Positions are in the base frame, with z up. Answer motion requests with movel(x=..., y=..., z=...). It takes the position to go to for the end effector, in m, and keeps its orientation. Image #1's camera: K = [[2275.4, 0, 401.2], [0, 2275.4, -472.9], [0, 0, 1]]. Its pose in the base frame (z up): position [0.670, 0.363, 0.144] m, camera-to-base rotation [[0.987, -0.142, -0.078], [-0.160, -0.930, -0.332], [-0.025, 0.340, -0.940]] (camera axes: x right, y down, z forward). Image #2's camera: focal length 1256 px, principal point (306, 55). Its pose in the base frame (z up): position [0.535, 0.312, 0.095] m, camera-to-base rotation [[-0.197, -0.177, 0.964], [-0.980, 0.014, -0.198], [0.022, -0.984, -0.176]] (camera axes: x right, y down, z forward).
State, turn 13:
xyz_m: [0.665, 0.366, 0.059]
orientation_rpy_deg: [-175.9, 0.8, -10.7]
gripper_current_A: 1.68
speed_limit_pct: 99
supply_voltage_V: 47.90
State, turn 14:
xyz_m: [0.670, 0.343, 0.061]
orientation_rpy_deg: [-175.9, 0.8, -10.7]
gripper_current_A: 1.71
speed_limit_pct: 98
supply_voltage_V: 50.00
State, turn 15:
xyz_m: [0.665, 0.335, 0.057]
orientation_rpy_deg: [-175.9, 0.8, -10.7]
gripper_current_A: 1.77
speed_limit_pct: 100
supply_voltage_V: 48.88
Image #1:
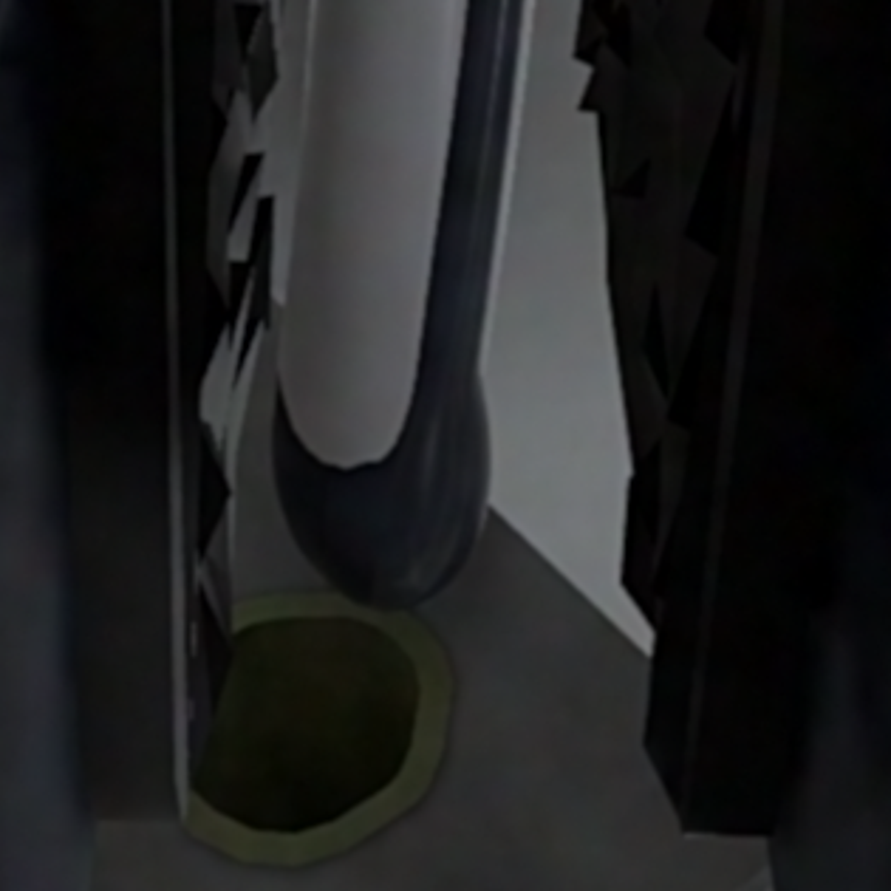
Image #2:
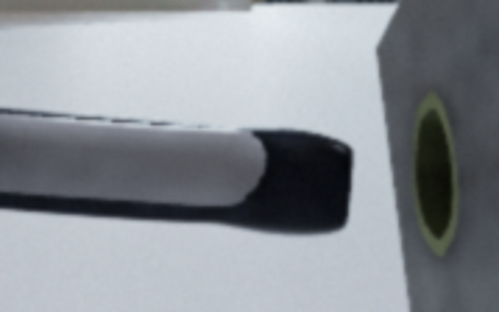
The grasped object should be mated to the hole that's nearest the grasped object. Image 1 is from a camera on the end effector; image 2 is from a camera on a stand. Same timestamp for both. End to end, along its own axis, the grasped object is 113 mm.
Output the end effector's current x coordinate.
0.665
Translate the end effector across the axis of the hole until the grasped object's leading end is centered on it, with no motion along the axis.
movel(x=0.660, y=0.335, z=0.060)
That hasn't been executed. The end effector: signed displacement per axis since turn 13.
[0.000, -0.031, -0.002]
